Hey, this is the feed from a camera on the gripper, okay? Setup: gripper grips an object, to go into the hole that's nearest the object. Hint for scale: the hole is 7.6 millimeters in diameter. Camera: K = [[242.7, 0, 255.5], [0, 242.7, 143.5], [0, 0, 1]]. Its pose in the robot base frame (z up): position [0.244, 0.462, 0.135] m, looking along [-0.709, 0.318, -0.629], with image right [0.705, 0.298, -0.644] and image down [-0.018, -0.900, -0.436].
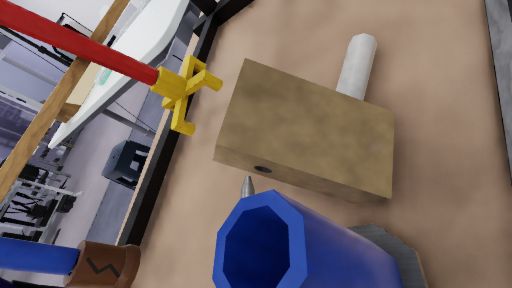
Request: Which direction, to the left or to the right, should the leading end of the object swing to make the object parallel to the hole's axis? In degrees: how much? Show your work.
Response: Leading end at (248, 176)
10 mm back along its center line: (247, 196)
If it were straight, that would be at (242, 195)
The difference has a component of 4.9 px to the right
At about 2.03 px/mm, that's 4.9 / 2.03 = 2.4 mm
Its tail end leans asin(2.4 / 10) = 14° that way, so its leading end points to the left
Answer: 14° right
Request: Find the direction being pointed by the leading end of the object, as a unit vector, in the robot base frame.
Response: [-0.20, 0.96, 0.21]
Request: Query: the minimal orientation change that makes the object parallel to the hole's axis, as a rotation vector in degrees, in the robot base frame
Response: [-12, -1, -8]
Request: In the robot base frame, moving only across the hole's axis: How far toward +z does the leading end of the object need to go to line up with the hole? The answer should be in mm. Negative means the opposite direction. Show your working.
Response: Move to the right ≈ 6.3 mm, along [0.70, 0.05, -0.72]
Move away from the viewer ≈ -8.1 mm, along [-0.71, -0.05, -0.70]
z: 6.3 × -0.72 + -8.1 × -0.7 = 1.1 mm
Answer: 1.1
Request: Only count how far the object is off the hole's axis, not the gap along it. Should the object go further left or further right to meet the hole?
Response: right
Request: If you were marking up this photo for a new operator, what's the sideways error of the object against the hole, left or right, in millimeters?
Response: Left, 6.3 mm
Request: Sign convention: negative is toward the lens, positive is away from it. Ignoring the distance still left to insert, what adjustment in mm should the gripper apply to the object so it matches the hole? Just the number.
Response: -8.1
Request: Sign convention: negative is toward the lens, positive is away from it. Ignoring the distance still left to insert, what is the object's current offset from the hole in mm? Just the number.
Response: 8.1
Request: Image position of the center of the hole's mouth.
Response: (262, 169)
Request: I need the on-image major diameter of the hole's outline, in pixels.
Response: 16
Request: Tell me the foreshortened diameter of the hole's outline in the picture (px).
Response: 4
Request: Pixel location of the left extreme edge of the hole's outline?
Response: (255, 167)
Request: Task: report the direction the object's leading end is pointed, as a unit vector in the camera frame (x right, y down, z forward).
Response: [0.01, -0.95, 0.32]
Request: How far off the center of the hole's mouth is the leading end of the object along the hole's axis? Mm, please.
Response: 3.1 mm
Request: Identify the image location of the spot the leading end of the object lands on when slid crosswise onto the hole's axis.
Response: (261, 175)
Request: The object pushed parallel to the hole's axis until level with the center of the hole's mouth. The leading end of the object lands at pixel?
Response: (249, 170)
